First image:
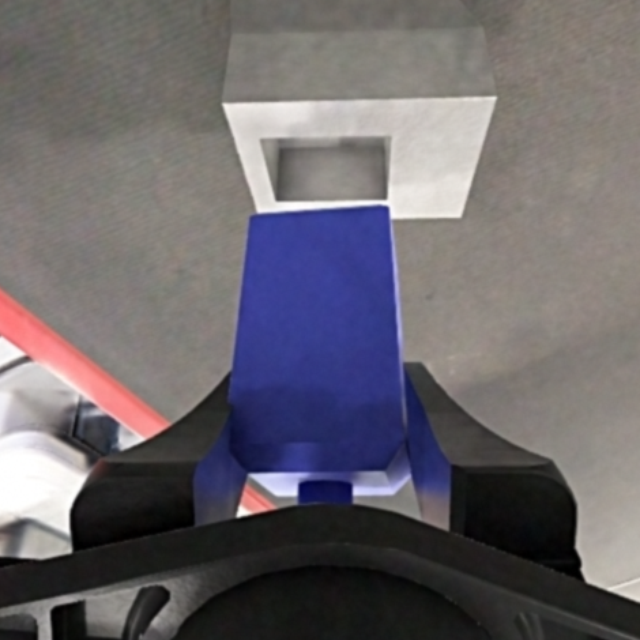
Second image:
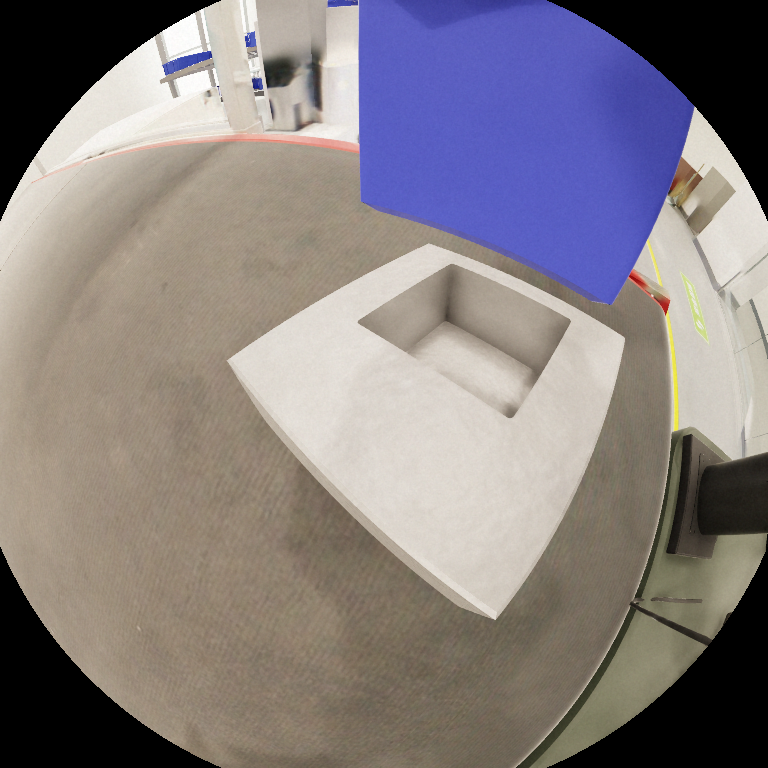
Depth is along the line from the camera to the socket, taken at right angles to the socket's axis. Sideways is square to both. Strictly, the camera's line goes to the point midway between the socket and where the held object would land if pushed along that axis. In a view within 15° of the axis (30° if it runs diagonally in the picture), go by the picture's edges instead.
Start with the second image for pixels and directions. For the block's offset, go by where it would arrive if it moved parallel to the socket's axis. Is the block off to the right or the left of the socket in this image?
The right
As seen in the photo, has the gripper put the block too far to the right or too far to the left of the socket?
It has put it too far to the right.
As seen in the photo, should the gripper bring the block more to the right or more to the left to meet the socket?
It should bring it more to the left.
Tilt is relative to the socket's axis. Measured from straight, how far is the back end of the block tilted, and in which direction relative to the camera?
2°, toward the camera
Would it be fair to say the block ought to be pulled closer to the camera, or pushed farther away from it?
pushed
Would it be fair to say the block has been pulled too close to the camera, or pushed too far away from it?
pulled
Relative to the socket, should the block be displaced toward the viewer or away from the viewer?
Away from the viewer
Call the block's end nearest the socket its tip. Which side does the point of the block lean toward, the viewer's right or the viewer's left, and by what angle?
The viewer's left, 5°
